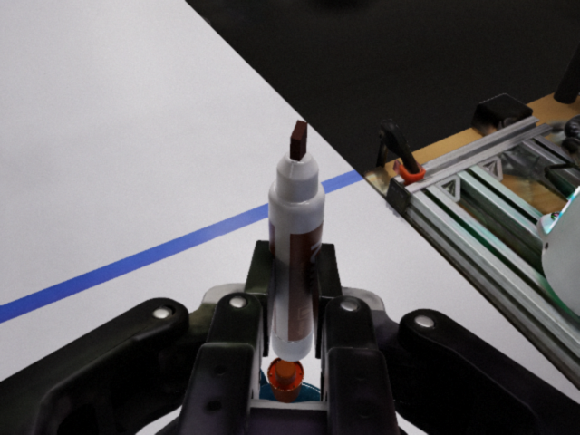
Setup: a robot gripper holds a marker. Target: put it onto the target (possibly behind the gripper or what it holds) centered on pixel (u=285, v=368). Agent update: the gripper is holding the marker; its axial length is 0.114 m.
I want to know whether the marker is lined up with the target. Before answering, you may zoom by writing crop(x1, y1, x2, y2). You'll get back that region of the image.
crop(230, 290, 370, 430)
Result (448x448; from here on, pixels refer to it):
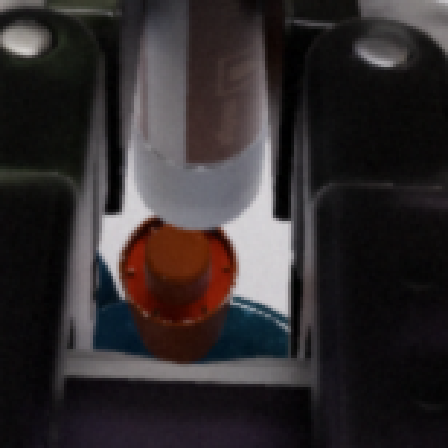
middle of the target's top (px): (177, 251)
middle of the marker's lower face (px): (197, 170)
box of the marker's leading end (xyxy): [132, 112, 262, 230]
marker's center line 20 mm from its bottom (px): (200, 92)
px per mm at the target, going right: 6.4
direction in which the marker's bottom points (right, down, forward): [-0.01, 0.70, 0.71]
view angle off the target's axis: 24°
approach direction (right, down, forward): [0.00, 0.68, 0.73]
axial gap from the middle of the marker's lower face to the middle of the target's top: 30.7 mm
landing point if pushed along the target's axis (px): (197, 264)
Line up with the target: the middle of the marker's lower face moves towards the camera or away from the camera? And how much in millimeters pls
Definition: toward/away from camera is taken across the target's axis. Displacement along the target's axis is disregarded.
2.1 mm away
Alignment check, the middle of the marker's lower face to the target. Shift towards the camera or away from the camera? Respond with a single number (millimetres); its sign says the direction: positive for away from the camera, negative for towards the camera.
2.1
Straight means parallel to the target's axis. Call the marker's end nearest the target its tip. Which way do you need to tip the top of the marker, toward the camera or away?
toward
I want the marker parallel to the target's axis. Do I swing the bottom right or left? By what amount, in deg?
1° right
